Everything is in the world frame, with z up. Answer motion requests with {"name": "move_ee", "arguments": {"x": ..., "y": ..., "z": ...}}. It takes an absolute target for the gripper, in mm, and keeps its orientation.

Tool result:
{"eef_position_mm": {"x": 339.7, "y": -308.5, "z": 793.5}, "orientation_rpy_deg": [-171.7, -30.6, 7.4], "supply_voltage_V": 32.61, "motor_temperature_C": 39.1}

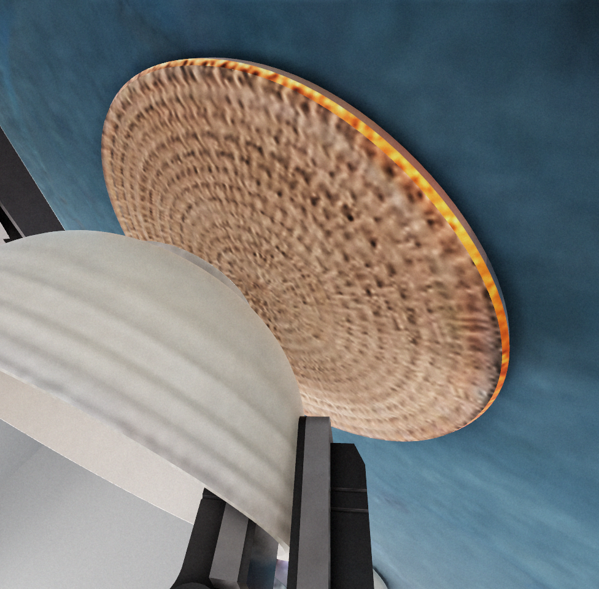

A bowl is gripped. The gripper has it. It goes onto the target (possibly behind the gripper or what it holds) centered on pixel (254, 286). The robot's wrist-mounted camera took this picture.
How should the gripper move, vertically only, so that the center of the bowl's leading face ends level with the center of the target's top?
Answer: {"name": "move_ee", "arguments": {"x": 339.7, "y": -308.5, "z": 772.4}}
